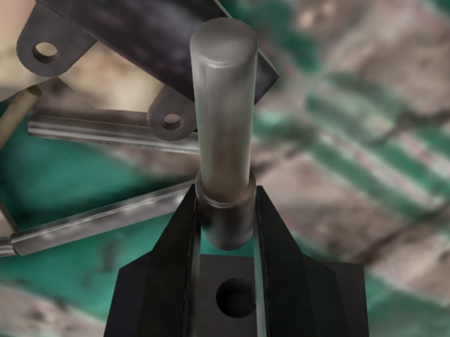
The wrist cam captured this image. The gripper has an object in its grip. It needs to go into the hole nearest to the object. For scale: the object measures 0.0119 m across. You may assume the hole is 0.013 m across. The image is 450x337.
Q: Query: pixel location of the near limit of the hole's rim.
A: (237,318)
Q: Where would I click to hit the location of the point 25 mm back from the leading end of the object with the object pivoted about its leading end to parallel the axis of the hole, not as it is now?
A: (225,163)
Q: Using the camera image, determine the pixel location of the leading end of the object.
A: (228,228)
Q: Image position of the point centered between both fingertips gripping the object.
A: (227,190)
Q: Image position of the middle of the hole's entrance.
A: (237,297)
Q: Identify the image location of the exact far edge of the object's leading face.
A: (227,205)
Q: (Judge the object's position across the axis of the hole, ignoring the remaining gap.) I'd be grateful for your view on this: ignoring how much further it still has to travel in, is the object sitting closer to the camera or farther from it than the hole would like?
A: closer
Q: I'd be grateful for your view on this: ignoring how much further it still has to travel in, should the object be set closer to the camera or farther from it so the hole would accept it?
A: farther
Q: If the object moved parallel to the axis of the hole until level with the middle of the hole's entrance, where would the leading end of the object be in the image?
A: (230,304)
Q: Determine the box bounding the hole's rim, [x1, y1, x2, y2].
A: [215, 277, 258, 317]
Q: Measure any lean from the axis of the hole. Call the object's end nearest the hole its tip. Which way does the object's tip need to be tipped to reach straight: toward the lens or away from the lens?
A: Toward the lens, by 6°.
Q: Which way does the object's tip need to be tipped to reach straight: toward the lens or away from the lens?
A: Toward the lens, by 6°.
